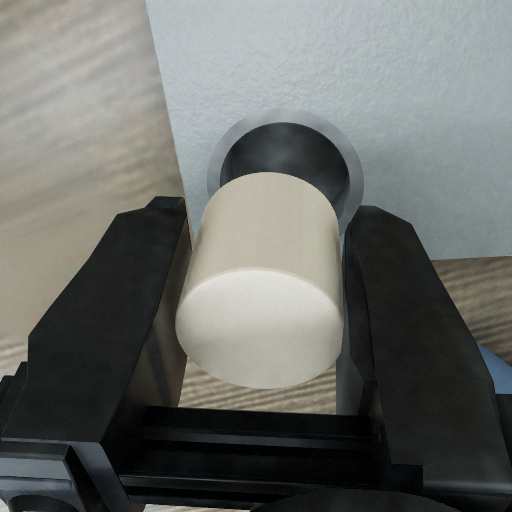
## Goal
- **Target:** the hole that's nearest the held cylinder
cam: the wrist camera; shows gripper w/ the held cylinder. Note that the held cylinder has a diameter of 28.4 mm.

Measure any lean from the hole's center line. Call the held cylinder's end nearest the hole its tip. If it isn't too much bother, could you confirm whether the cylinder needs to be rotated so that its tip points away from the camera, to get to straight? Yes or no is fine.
Yes
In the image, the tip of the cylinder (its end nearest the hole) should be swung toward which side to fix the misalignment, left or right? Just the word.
right
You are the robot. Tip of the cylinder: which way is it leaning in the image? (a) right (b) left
b
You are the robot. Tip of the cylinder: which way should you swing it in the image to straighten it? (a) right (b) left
a
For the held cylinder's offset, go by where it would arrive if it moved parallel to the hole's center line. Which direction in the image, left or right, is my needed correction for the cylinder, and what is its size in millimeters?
Right, 0.8 mm
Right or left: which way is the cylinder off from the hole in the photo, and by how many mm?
Left, 0.8 mm
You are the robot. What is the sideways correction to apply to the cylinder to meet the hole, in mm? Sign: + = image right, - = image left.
+0.8 mm
